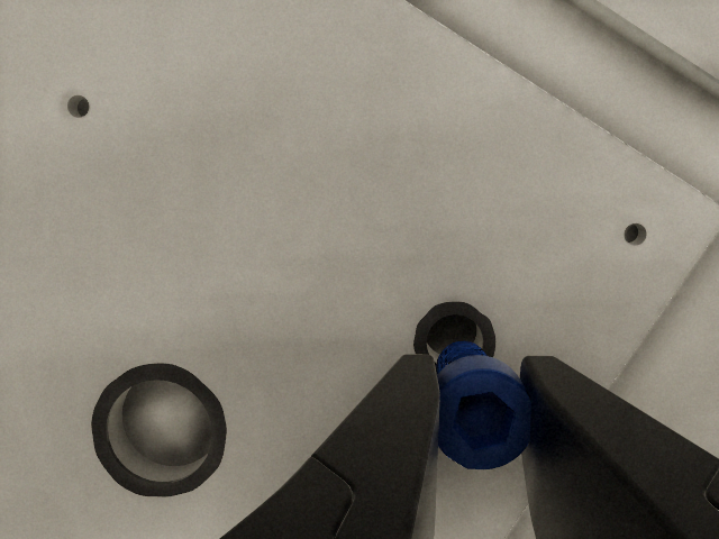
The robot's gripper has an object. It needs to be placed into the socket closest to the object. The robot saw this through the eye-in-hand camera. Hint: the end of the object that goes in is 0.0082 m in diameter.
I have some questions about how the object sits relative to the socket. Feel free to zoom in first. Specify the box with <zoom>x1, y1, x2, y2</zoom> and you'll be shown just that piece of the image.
<zoom>370, 270, 560, 460</zoom>
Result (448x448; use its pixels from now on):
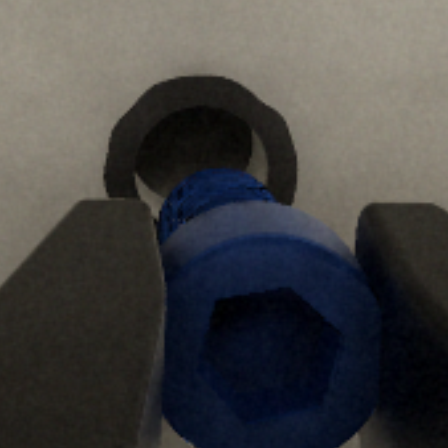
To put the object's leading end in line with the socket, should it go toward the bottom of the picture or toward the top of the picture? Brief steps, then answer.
Leading end at (218, 225), socket at (201, 171)
Gap along the axis ≈ 1.0 mm
Pushed straight in, it lands at (217, 222)
Its miss has a component of 50.8 px toward the bottom of the picture
Scale that way ≈ 14.74 px/mm
Offset = 50.8 / 14.74 = 3.4 mm
So: up
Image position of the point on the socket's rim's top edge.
(202, 105)
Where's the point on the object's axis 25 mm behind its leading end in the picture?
(260, 333)
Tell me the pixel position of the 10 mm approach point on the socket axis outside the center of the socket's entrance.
(213, 204)
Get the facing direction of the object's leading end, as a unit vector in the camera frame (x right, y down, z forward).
[0.03, -0.12, 0.99]
